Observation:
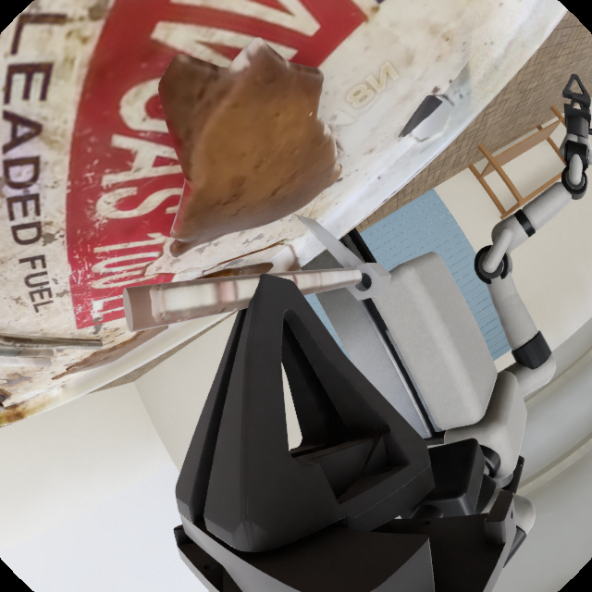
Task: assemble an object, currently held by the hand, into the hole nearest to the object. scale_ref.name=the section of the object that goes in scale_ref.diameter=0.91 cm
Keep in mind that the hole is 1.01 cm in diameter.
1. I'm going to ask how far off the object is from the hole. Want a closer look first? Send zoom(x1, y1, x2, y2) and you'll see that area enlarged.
zoom(290, 220, 390, 320)
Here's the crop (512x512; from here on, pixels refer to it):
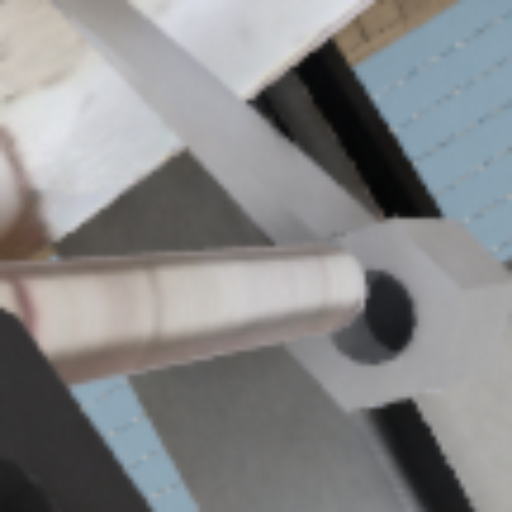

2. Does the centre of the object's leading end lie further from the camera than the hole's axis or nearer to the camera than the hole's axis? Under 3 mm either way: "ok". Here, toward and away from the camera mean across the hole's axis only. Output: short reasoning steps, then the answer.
Leading end at (333,286), hole at (369,316)
Gap along the axis ≈ 4.5 mm
Pushed straight in, it lands at (346,284)
Its miss has a component of 17.7 px further from the camera
Scale that way ≈ 9.11 px/mm
Offset = 17.7 / 9.11 = 1.9 mm
Final answer: ok

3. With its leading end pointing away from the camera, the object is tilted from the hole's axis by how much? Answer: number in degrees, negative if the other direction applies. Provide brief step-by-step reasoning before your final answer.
If it were straight, the object would be seen about 19° from end-on
It's seen about 32° from end-on
Its tail end leans 32 - 19 = 13° further from the camera, so its leading end points nearer to the camera
Final answer: -13

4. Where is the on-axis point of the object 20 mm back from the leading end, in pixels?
(217,302)

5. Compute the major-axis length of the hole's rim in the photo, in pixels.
97 px

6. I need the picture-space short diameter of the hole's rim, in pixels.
90 px

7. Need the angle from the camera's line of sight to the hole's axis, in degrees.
17 deg

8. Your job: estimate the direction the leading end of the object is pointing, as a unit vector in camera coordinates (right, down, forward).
[0.69, -0.13, 0.71]

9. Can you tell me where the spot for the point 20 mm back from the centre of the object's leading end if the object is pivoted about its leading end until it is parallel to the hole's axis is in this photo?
(261,295)

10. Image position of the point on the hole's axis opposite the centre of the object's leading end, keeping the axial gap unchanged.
(356,319)
